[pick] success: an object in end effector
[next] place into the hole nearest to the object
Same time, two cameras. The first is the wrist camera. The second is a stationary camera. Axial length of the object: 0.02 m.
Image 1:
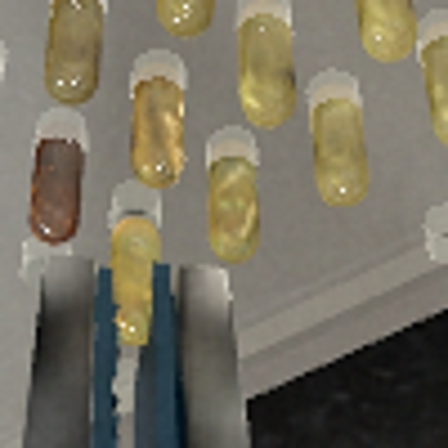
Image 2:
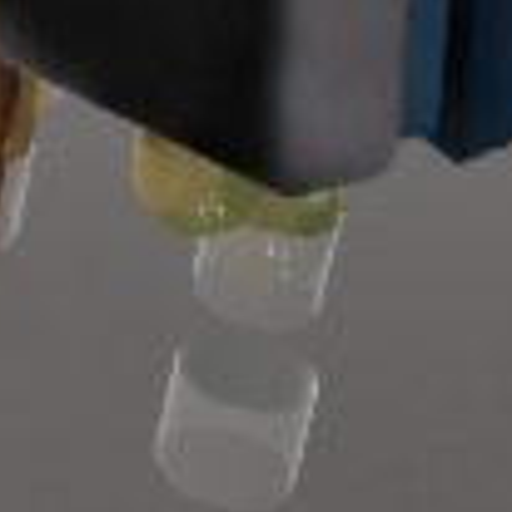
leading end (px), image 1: x=135, y=223
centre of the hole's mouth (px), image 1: x=135, y=226
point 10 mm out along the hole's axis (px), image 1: x=133, y=282
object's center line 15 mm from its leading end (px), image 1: x=133, y=312
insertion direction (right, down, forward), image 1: [0.00, -0.72, 0.69]
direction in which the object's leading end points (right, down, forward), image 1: [0.00, -0.72, 0.70]
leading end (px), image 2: x=188, y=226
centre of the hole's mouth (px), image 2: x=247, y=369
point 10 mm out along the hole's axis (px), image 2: x=292, y=183
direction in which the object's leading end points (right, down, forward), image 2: [-0.12, 0.89, 0.45]
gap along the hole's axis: 4.7 mm
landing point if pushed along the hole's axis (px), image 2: x=169, y=312
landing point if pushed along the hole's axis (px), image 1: x=136, y=198
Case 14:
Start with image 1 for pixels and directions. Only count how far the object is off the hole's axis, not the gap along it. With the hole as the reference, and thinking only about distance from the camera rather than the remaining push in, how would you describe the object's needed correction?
Further from the camera
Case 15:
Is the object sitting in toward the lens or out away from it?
in
